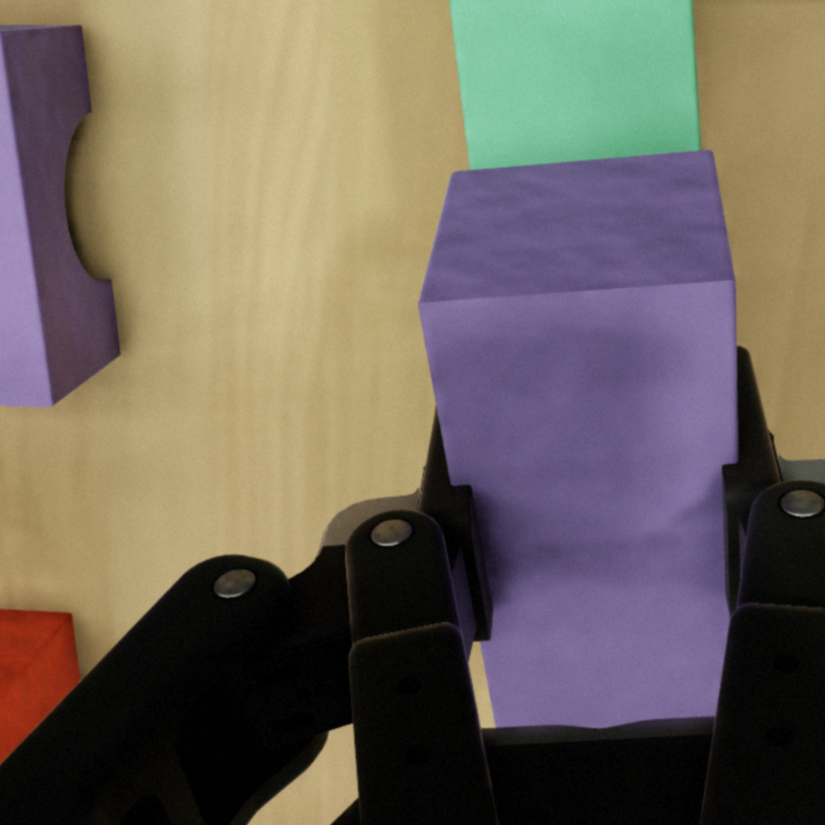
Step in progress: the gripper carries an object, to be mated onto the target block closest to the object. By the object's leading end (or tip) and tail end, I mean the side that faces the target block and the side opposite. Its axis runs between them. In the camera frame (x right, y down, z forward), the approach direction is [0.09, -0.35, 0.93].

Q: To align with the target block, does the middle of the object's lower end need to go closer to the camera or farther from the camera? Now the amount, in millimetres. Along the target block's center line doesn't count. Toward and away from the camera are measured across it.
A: 0.1 mm closer
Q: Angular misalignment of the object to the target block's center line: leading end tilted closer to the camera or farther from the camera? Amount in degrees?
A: 15 degrees closer
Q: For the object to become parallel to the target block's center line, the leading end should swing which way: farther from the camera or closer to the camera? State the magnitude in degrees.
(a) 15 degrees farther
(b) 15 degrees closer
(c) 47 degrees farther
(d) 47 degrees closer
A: a
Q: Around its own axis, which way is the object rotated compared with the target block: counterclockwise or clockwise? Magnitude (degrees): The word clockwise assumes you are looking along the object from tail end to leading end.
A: 1 degree clockwise
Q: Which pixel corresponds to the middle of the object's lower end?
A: [600, 383]
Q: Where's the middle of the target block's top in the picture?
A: [602, 359]
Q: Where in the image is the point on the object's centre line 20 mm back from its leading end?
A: [599, 459]
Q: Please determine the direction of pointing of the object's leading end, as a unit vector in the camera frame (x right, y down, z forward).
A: [0.07, -0.58, 0.81]
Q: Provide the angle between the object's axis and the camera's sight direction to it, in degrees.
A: 33
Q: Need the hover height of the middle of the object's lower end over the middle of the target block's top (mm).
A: 12.6
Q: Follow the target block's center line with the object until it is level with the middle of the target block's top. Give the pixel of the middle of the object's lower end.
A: [601, 360]
